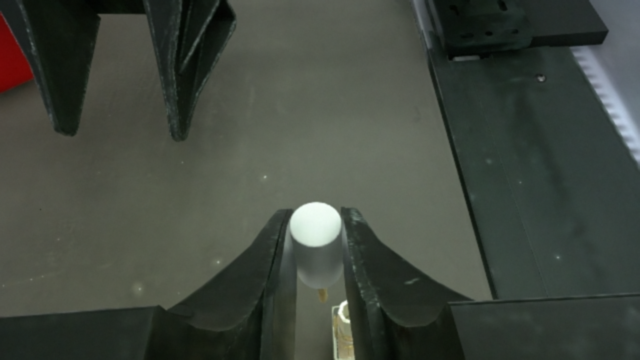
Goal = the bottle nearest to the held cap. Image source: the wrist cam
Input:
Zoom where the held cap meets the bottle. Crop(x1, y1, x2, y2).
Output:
crop(280, 230, 410, 360)
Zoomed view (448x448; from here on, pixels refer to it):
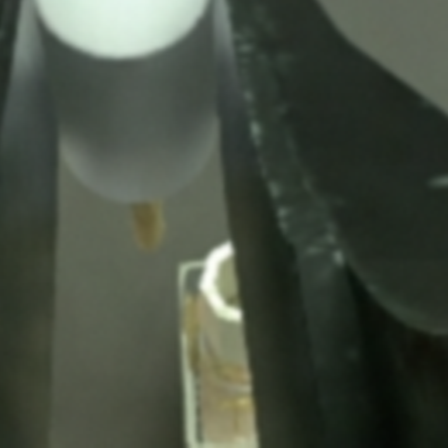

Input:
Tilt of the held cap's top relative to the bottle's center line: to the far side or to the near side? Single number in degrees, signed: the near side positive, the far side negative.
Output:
-1

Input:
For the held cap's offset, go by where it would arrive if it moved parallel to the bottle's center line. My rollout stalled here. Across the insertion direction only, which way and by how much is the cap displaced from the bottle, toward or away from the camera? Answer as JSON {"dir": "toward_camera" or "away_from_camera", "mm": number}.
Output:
{"dir": "toward_camera", "mm": 5}
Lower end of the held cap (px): [149, 240]
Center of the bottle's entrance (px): [245, 280]
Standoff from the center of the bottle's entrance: 29 mm
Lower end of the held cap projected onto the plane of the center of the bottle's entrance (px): [162, 328]
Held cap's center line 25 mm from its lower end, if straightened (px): [135, 142]
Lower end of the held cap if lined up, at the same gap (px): [243, 188]
